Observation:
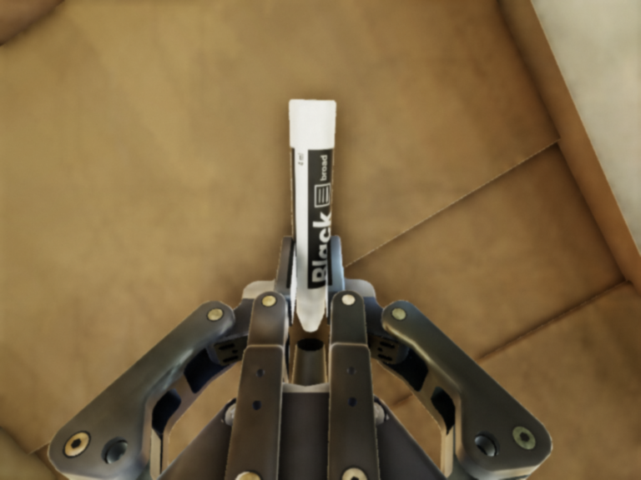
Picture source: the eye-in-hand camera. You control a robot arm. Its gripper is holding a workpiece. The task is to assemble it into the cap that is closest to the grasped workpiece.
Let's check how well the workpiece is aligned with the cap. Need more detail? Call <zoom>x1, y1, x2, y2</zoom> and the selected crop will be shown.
<zoom>250, 230, 400, 380</zoom>
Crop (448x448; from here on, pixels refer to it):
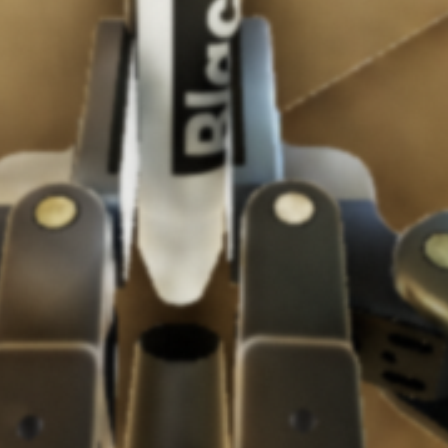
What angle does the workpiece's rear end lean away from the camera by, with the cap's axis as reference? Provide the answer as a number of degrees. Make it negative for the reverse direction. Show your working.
If it were straight, the workpiece would be seen about 66° from end-on
It's seen about 52° from end-on
Its rear end leans 66 - 52 = 14° closer to the camera, so its leading end points farther from the camera
Answer: -14
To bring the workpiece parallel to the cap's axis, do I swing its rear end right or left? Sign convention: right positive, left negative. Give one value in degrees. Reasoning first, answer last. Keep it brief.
Leading end at (180, 289)
50 mm back along its center line: (182, 28)
If it were straight, that would be at (187, 8)
The difference has a component of 3.9 px left
At about 6.23 px/mm, that's 3.9 / 6.23 = 0.6 mm
Its rear end leans asin(0.6 / 50) = 1° that way, so its leading end points right
Answer: +1
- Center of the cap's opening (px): (179, 342)
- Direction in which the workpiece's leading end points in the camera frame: [-0.02, 0.92, 0.40]
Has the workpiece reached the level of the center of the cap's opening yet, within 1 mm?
No
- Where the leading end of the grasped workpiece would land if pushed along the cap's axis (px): (178, 348)
